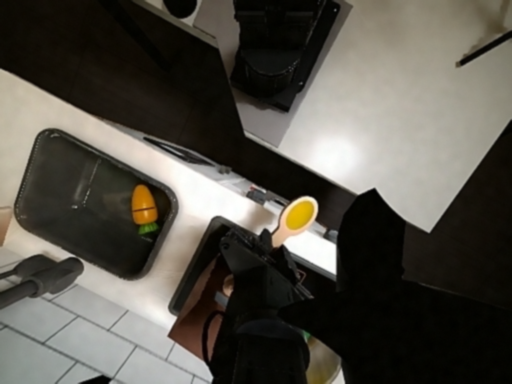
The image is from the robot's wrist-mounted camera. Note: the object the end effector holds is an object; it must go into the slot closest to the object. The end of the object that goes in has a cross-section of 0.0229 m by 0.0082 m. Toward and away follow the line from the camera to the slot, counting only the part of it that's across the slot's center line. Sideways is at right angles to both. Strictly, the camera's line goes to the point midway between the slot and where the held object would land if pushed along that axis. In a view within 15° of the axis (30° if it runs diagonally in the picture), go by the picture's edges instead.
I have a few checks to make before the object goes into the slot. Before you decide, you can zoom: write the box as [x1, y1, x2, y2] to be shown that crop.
[170, 250, 270, 350]
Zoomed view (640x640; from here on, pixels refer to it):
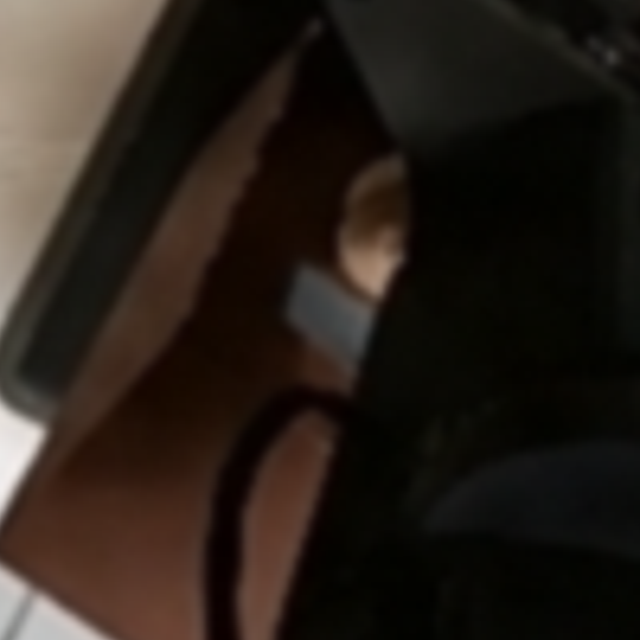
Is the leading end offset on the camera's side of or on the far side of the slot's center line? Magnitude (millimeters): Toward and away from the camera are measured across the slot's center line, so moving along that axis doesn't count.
far side, 8.9 mm
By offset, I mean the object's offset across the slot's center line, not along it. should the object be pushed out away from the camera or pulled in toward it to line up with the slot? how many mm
pulled in toward the camera, 8.9 mm
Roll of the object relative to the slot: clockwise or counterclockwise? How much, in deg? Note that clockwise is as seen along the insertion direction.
counterclockwise, 1 deg
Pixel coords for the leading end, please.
(361, 270)
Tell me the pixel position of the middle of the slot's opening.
(352, 332)
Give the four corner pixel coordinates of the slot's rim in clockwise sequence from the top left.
(302, 262), (415, 346), (405, 406), (284, 317)
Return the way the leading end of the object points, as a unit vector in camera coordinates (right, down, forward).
[-0.67, 0.74, 0.02]
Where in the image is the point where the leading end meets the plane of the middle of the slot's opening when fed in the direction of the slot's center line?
(355, 276)
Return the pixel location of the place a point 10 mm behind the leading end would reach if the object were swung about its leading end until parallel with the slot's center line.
(395, 233)
